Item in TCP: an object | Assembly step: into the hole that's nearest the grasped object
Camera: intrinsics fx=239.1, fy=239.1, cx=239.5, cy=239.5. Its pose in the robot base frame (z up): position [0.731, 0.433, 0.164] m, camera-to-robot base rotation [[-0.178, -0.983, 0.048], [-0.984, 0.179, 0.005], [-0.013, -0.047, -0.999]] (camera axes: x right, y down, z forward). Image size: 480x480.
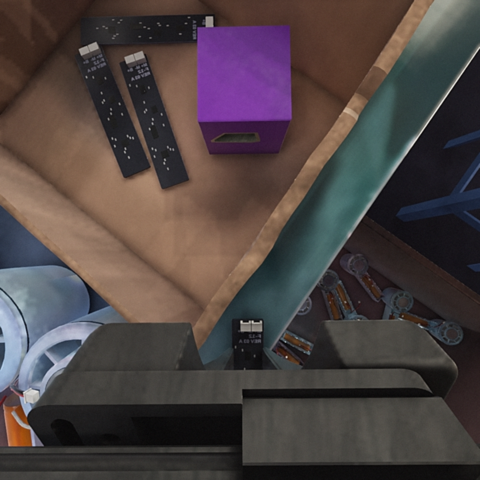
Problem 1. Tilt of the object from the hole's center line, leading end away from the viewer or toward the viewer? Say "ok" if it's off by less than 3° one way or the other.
Toward

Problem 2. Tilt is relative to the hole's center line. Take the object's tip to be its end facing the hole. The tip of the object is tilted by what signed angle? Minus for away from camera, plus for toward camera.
+9.9°

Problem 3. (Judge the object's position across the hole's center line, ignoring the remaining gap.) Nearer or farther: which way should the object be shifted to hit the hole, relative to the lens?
Nearer

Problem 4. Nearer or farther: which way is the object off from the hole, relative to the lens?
Farther

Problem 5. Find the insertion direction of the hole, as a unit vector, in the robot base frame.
[0.99, -0.17, 0.00]

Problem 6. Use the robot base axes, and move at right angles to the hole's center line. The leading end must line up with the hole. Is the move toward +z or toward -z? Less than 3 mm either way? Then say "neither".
+z

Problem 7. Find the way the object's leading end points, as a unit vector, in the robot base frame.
[0.97, -0.17, 0.17]
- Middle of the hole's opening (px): (235, 138)
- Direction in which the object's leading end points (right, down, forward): [-0.01, -0.99, -0.12]
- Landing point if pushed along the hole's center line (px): (245, 145)
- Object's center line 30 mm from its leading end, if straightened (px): (248, 370)
